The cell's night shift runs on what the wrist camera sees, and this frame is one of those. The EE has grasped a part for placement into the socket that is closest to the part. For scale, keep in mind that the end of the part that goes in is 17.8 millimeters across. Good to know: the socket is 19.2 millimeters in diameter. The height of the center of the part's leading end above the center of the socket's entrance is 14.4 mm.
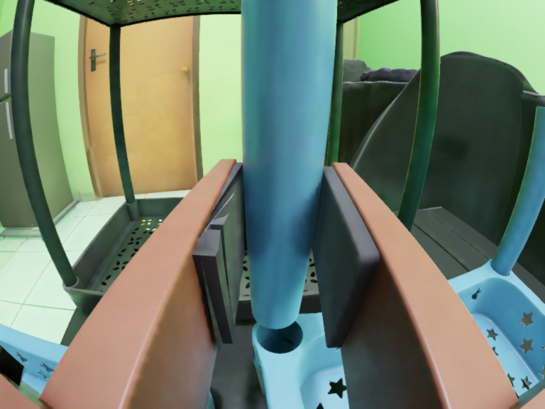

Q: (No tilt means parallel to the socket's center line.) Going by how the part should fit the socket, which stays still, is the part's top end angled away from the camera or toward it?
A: The top end is angled 2 degrees toward the camera.
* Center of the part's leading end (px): (275, 311)
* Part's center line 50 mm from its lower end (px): (282, 189)
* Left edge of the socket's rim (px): (256, 331)
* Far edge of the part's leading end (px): (276, 294)
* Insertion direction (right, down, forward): [-0.02, 0.90, 0.44]
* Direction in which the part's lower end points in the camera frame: [-0.03, 0.88, 0.47]
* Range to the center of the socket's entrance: 10.4 cm
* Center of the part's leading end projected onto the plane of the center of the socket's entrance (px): (274, 332)
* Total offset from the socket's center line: 2.4 mm
